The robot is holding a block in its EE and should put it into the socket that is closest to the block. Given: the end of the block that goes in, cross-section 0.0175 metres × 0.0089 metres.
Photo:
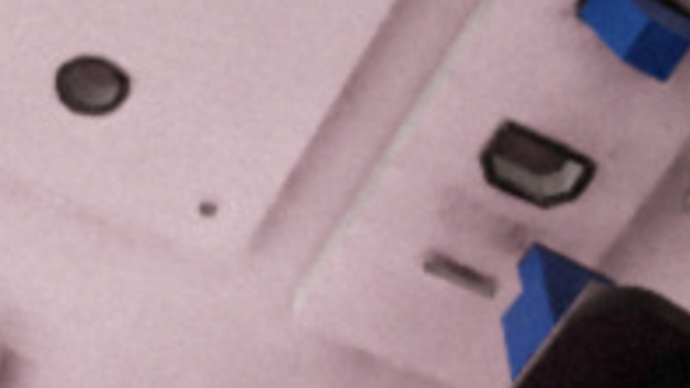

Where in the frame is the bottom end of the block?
(561, 279)

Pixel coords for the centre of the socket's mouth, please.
(534, 168)

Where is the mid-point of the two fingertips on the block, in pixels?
(586, 326)

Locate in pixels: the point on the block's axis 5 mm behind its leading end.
(566, 297)

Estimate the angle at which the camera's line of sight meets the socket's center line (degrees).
31.6°

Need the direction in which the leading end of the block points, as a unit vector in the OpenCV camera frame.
[-0.14, -0.38, 0.91]

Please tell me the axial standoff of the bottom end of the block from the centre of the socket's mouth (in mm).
28.9 mm

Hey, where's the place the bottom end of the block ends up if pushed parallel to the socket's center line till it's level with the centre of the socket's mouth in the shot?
(538, 192)

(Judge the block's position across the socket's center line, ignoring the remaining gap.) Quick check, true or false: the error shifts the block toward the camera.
False

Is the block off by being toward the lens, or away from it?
Away from the lens, 5.6 mm.

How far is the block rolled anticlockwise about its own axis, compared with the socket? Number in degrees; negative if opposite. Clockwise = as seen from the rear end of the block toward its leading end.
-3.5

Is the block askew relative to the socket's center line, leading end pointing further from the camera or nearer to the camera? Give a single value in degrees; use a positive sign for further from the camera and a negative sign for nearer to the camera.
-0.2

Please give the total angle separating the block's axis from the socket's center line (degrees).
0.2°
